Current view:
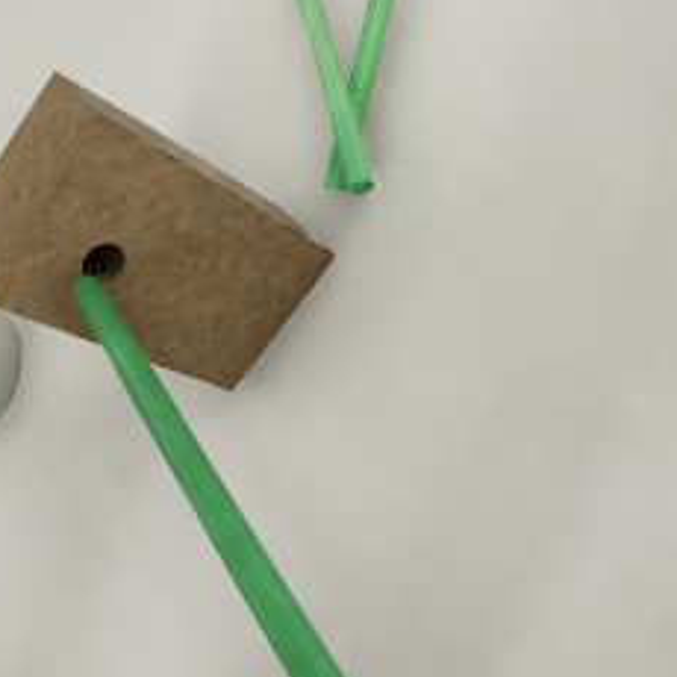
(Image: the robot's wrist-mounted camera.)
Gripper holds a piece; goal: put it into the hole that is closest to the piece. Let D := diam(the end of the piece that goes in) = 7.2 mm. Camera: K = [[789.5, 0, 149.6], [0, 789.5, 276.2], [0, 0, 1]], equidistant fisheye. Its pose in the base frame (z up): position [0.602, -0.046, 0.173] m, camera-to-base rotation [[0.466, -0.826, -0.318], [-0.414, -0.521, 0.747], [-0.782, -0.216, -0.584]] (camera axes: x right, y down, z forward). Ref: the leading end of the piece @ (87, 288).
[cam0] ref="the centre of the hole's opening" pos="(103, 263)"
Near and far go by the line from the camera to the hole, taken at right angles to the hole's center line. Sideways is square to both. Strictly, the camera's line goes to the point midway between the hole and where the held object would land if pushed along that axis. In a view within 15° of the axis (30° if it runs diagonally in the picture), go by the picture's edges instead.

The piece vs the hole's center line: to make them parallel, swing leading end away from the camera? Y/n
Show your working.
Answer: If it were straight, the piece would be seen about 40° from end-on
It's seen about 37° from end-on
Its tail end leans 40 - 37 = 3° toward the camera, so its leading end points away from the camera
=> no

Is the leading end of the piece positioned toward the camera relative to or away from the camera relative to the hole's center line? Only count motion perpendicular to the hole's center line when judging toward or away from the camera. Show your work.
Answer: Leading end at (87, 288), hole at (103, 263)
Gap along the axis ≈ 1.0 mm
Pushed straight in, it lands at (86, 286)
Its miss has a component of 8.5 px away from the camera
Scale that way ≈ 3.18 px/mm
Offset = 8.5 / 3.18 = 2.7 mm
=> away

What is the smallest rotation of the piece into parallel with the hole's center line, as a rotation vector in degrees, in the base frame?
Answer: [3, 0, 1]

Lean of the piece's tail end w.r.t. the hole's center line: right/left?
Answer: left

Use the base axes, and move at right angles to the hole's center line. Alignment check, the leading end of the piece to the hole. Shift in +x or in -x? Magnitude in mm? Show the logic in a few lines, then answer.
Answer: Move right ≈ 6.8 mm, along [0.83, 0.00, -0.55]
Move away from the camera ≈ -2.7 mm, along [-0.55, 0.00, -0.83]
x: 6.8 × 0.83 + -2.7 × -0.55 = 7.1 mm
=> +x, 7.1 mm

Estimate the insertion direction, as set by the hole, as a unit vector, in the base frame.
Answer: [0.00, 1.00, 0.00]

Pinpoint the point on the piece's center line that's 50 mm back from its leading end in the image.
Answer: (165, 422)

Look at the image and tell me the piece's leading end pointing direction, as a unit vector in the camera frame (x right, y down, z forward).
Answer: [-0.37, -0.52, 0.78]

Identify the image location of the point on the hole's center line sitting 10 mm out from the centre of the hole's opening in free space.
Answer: (119, 285)
